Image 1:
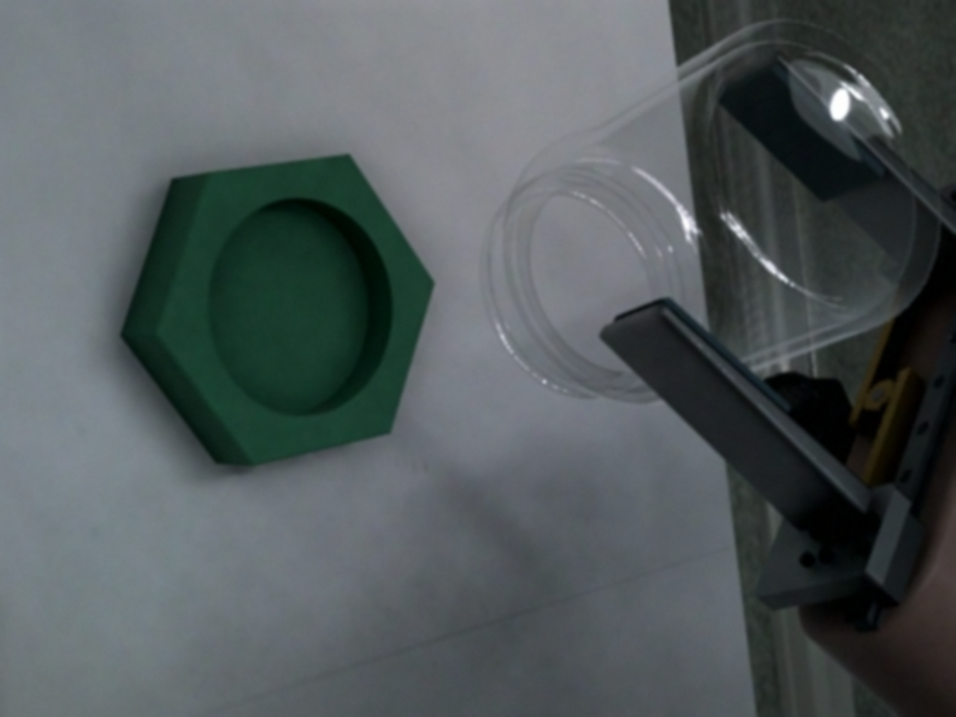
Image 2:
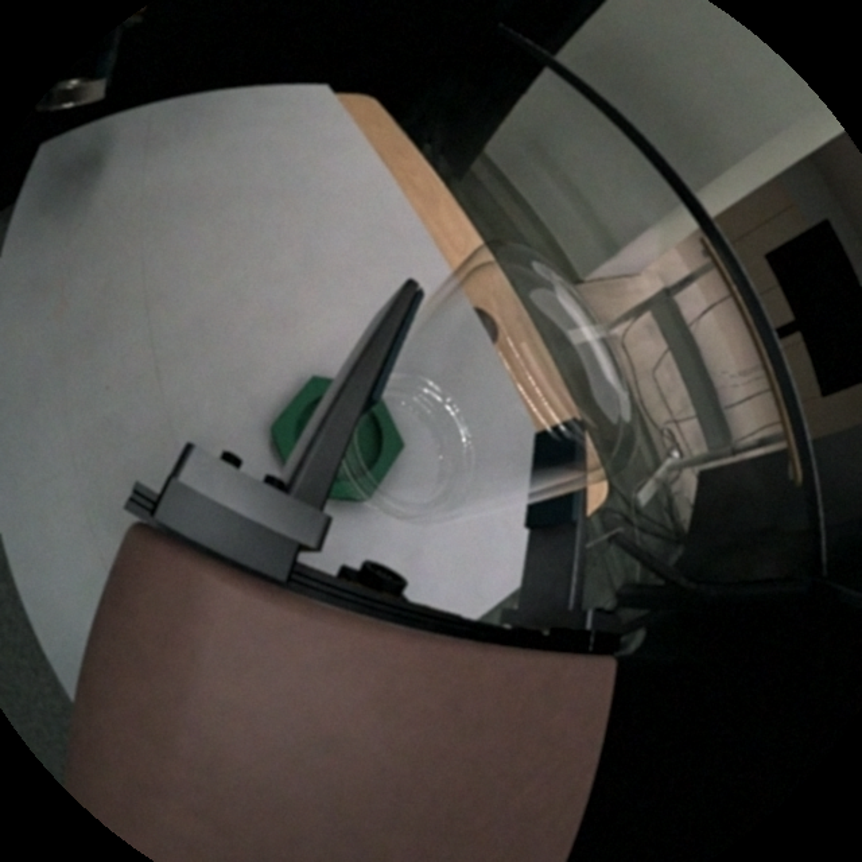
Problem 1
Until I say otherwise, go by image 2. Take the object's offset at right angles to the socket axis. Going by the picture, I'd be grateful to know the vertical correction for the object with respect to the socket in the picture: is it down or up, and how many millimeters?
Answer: Up, 29 mm
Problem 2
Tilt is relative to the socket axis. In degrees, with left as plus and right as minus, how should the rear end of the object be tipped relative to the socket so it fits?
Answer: +12°
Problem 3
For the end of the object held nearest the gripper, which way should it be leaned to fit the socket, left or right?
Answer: left
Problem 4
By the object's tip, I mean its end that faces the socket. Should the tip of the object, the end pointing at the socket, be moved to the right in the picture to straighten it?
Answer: Yes
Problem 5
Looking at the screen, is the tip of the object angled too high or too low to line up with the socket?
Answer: Too low
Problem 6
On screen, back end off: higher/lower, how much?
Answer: Higher, 8°
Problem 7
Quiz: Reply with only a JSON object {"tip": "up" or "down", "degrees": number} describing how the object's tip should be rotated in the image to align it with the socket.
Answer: {"tip": "up", "degrees": 8}
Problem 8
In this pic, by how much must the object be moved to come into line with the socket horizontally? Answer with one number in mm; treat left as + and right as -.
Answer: +12 mm
